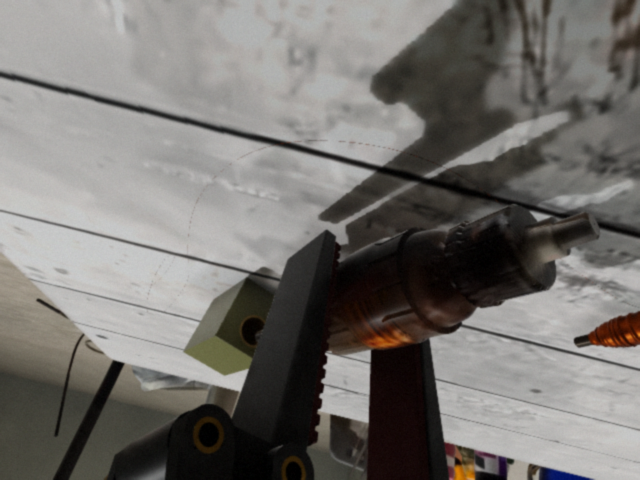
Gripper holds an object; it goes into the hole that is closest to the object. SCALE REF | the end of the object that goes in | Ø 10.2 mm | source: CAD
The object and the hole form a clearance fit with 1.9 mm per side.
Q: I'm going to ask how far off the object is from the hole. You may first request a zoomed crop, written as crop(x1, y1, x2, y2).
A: crop(210, 290, 310, 390)
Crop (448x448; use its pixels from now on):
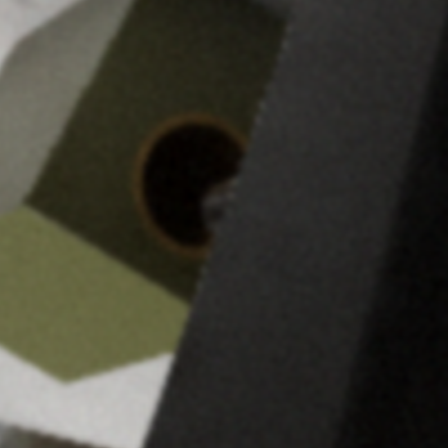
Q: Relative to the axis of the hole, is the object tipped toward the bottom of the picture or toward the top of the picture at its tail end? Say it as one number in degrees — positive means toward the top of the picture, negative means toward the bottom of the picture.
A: -2
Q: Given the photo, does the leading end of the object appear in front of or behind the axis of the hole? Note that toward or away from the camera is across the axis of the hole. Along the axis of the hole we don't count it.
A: In front
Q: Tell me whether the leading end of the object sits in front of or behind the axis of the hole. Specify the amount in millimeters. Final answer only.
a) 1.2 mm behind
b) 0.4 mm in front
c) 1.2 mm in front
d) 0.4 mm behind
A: c
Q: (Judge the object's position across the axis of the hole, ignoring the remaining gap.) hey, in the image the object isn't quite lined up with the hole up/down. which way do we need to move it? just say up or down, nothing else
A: up
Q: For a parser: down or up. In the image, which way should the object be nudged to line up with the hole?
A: up
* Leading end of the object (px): (221, 211)
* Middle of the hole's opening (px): (199, 185)
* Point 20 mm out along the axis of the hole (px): (286, 147)
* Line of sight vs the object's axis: 32 deg
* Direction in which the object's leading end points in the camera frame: [-0.62, 0.34, 0.71]
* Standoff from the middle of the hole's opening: 4.6 mm
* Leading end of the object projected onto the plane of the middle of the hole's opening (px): (202, 219)
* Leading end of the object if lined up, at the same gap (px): (218, 176)
